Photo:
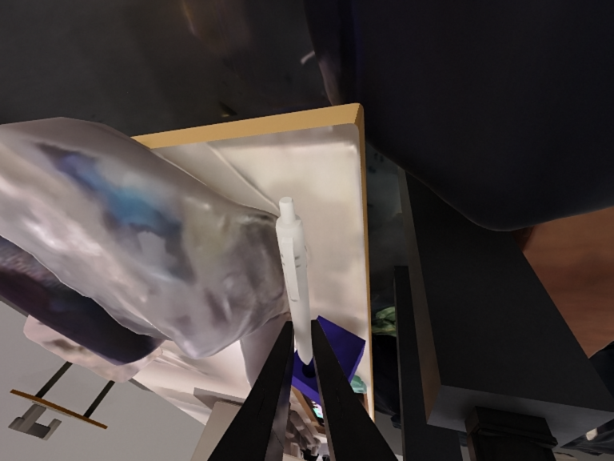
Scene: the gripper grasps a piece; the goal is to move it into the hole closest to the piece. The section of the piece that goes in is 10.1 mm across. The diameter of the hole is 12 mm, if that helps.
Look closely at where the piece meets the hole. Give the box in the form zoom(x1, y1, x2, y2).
zoom(240, 310, 340, 410)
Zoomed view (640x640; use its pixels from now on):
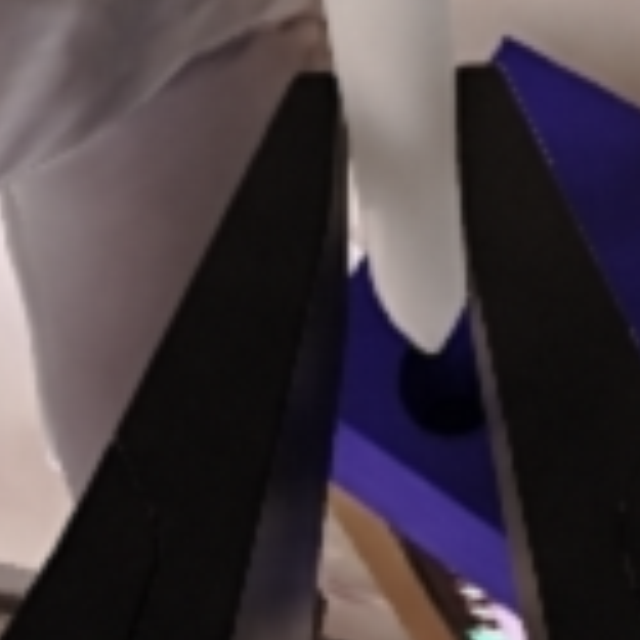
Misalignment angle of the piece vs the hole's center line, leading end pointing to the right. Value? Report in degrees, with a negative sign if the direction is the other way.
0
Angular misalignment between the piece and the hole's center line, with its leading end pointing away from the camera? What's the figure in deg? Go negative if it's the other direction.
1
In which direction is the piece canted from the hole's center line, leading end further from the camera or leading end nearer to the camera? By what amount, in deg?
further, 1°
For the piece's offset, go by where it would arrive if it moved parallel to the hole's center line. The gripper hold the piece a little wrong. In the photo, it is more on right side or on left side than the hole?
Left side
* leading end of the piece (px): (432, 351)
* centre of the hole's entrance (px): (449, 379)
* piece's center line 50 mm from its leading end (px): (404, 136)
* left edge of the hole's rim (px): (397, 388)
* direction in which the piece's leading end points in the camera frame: [0.05, 0.75, 0.66]
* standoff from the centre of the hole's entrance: 8.3 mm
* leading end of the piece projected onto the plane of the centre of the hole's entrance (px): (436, 380)
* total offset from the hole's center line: 1.5 mm
